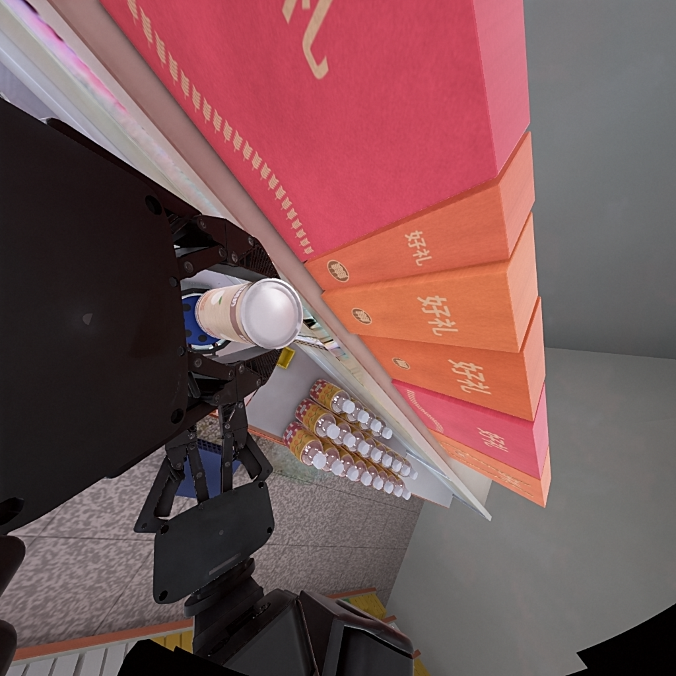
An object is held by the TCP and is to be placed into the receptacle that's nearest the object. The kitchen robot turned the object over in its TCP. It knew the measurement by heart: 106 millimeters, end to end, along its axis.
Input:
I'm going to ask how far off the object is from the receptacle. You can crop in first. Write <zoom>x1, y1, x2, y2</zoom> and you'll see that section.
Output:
<zoom>110, 200, 310, 400</zoom>
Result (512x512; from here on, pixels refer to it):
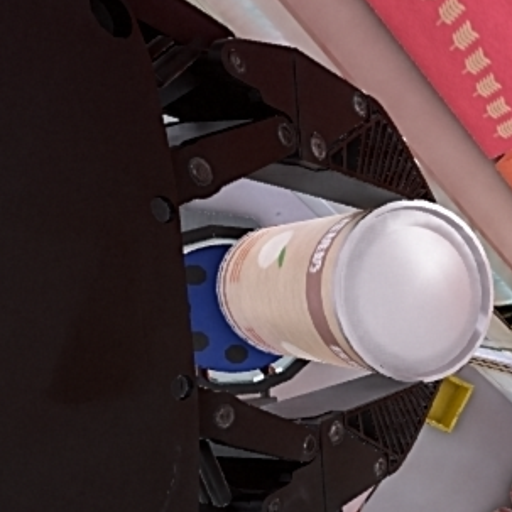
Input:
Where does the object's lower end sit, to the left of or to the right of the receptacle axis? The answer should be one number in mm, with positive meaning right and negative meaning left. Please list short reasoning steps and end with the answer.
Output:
Leading end at [293, 291], receptacle at [235, 312]
Gap along the axis ≈ 8.7 mm
Pushed straight in, it lands at [290, 291]
Its miss has a component of 57.1 px right
Scale that way ≈ 2.48 px/mm
Offset = 57.1 / 2.48 = 23.0 mm
Answer: +23.0
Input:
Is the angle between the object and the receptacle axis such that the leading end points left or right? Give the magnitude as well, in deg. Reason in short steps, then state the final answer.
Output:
Leading end at [293, 291]
50 mm back along its center line: [345, 292]
If it were straight, that would be at [313, 291]
The difference has a component of 32.0 px right
At about 2.72 px/mm, that's 32.0 / 2.72 = 11.8 mm
Its tail end leans asin(11.8 / 50) = 14° that way, so its leading end points left
Answer: left, 14°
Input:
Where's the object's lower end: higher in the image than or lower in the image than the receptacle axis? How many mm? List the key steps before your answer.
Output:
Leading end at [293, 291], receptacle at [235, 312]
Gap along the axis ≈ 8.7 mm
Pushed straight in, it lands at [290, 291]
Its miss has a component of 20.1 px toward the top of the picture
Scale that way ≈ 2.14 px/mm
Offset = 20.1 / 2.14 = 9.4 mm
Answer: higher, 9.4 mm
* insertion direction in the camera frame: [-0.61, -0.10, 0.79]
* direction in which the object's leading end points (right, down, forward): [-0.78, -0.08, 0.62]
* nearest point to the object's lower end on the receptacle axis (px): [236, 312]
